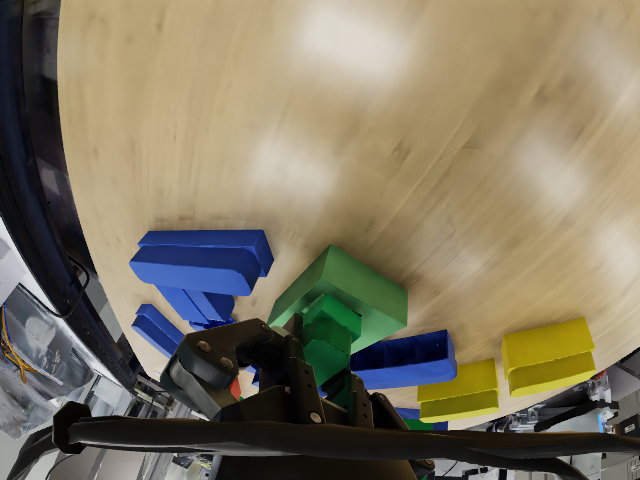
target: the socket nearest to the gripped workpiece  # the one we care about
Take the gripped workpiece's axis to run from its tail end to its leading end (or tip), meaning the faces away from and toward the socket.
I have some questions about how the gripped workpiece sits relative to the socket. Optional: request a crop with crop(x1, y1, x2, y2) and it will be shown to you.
crop(250, 250, 400, 400)
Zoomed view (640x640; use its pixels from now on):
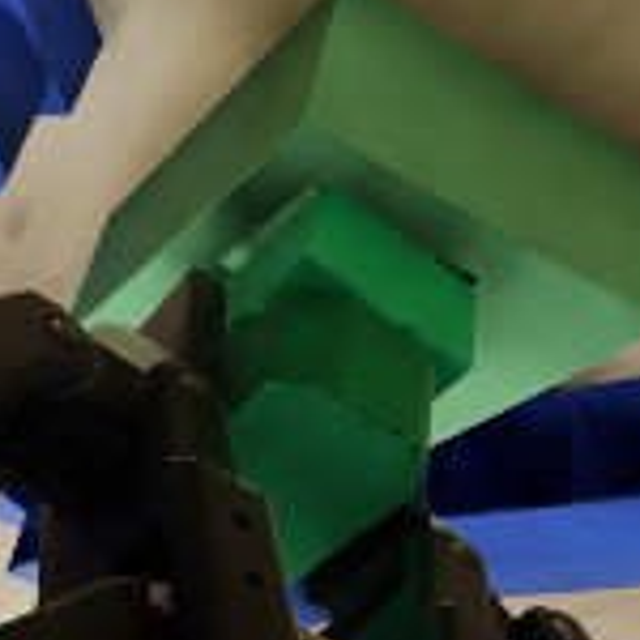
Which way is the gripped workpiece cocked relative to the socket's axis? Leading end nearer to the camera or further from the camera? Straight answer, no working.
Further
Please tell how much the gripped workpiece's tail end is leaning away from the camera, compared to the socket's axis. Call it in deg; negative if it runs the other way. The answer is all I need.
-19
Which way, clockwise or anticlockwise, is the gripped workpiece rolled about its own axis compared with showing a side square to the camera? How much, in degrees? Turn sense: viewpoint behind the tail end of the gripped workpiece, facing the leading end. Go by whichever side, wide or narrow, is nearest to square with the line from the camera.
Clockwise, 27°
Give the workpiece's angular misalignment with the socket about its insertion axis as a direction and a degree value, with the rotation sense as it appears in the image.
clockwise 2 deg
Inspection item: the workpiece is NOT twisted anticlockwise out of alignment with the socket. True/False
True
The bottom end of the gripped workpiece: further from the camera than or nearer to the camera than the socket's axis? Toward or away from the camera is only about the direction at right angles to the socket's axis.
Nearer
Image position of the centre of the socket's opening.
(291, 310)
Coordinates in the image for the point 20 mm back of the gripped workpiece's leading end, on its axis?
(262, 430)
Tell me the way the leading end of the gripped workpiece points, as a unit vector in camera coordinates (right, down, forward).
[0.15, -0.38, 0.92]
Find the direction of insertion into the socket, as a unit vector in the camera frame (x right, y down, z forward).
[0.21, -0.65, 0.73]
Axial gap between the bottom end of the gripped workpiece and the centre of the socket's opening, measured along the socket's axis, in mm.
12 mm
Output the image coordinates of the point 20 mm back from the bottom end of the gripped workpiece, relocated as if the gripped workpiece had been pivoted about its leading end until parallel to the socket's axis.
(255, 452)
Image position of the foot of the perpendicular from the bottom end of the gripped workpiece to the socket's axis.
(277, 366)
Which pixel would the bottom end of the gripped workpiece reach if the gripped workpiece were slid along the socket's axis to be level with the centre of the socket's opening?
(297, 291)
